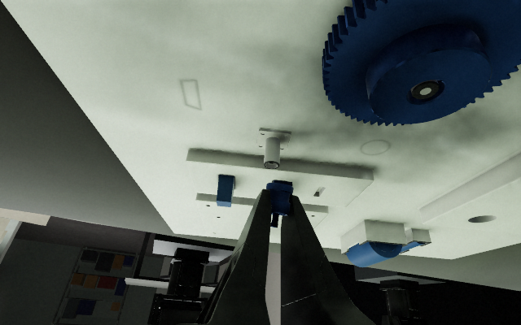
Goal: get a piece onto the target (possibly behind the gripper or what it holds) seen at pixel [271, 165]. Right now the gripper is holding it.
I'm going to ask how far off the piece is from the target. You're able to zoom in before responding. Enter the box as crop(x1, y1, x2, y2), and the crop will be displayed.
crop(240, 140, 340, 240)
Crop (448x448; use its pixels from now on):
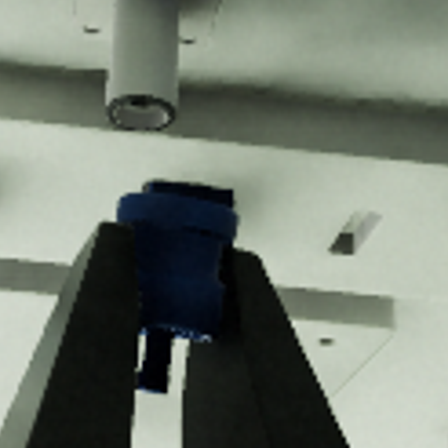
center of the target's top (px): [140, 116]
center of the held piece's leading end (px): [179, 205]
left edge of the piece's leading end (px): [118, 195]
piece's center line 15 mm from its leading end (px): [160, 329]
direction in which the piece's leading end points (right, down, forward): [0.16, -0.96, 0.24]
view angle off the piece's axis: 80.3°
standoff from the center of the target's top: 7 mm
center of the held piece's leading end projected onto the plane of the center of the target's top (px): [181, 154]
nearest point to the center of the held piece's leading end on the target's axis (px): [137, 169]
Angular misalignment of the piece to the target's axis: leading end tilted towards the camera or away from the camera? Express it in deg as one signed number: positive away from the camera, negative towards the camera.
-15.2
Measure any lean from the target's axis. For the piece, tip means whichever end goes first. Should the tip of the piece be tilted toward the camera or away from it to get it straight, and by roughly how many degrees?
Away from the camera, 15.2°
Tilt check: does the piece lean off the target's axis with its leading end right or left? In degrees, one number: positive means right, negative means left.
6.0
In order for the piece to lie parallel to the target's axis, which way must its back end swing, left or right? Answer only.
right
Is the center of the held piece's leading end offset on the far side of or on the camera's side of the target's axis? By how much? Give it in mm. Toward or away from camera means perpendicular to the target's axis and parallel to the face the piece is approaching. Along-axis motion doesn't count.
9 mm to the far side
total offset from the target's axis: 11 mm
